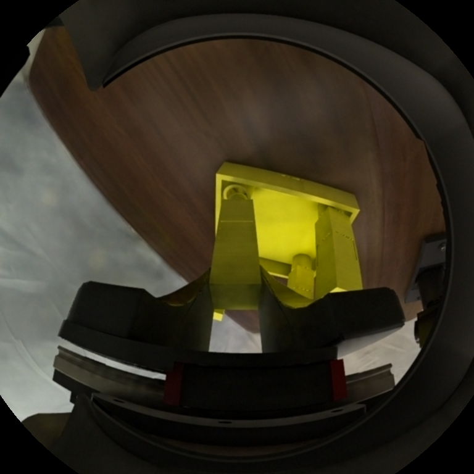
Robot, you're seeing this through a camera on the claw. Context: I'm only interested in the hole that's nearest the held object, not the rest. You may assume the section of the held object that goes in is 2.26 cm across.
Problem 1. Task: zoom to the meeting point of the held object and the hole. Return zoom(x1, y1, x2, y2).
zoom(170, 160, 280, 270)
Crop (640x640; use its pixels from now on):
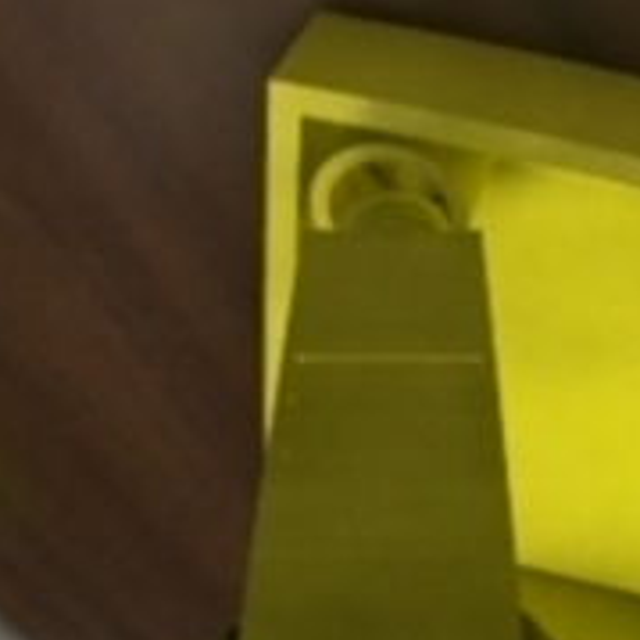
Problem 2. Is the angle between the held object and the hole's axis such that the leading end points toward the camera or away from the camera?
Away
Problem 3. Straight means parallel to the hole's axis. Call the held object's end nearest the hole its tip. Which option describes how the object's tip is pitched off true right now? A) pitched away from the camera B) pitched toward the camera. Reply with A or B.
A
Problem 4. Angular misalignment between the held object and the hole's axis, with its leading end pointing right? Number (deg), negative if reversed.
-10
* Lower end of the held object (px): (394, 234)
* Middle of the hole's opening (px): (388, 214)
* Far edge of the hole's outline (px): (369, 259)
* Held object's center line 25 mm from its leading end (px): (393, 303)
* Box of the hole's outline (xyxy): [327, 160, 451, 265]
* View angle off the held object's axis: 29 degrees
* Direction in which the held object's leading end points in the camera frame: [0.01, -0.63, 0.77]
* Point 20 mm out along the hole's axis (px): (361, 276)
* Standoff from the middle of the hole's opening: 5.6 mm
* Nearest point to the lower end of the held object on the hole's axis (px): (381, 230)
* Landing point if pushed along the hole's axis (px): (401, 217)
